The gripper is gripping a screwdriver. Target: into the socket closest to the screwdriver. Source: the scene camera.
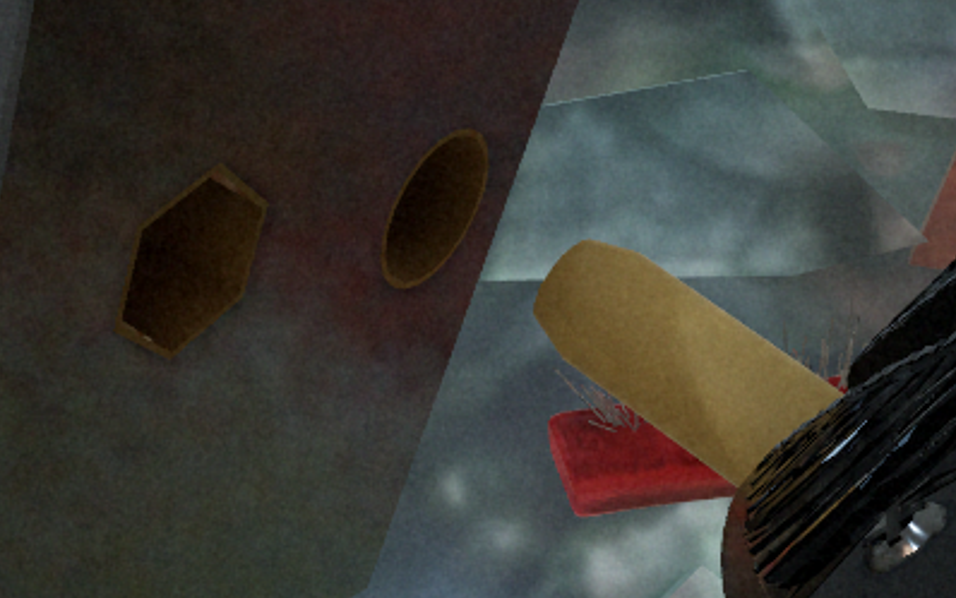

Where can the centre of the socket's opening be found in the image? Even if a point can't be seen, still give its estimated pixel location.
[436, 210]
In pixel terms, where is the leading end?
[565, 280]
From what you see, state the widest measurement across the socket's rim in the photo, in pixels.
162 px
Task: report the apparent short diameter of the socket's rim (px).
72 px
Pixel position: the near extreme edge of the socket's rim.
[402, 192]
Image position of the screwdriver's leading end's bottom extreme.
[535, 325]
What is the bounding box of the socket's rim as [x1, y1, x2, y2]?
[385, 135, 484, 283]
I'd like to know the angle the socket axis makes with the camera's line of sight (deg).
64°
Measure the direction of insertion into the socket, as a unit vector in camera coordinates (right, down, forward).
[-0.80, -0.49, 0.35]
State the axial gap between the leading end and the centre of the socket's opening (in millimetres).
16.7 mm
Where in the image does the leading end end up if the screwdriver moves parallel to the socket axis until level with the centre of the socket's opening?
[435, 209]
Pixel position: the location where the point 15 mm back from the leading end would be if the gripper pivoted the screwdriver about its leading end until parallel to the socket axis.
[692, 350]
